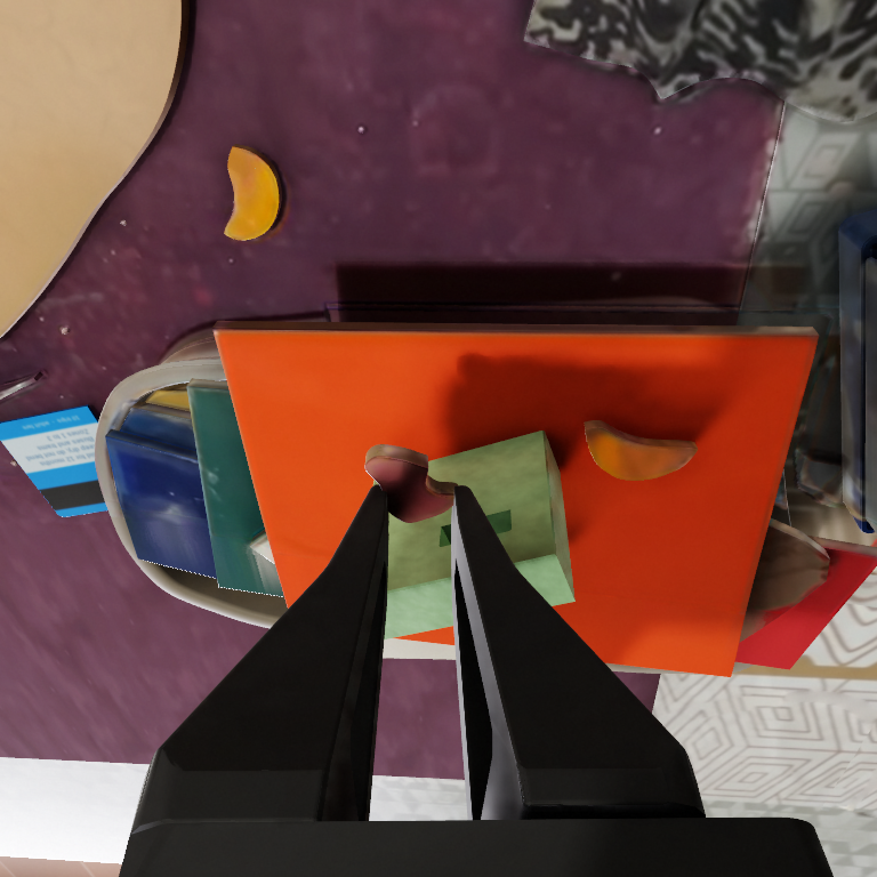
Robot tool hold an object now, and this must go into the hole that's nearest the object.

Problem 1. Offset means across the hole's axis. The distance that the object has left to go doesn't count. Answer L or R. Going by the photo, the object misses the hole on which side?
L

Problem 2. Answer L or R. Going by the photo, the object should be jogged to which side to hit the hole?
R

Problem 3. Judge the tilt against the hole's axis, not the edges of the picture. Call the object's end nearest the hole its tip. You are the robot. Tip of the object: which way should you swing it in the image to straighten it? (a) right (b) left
b

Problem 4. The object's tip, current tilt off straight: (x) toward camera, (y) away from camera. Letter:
y

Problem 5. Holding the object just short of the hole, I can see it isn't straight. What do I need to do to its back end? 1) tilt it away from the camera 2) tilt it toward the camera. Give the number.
1

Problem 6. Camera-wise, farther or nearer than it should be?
Nearer

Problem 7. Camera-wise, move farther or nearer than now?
Farther
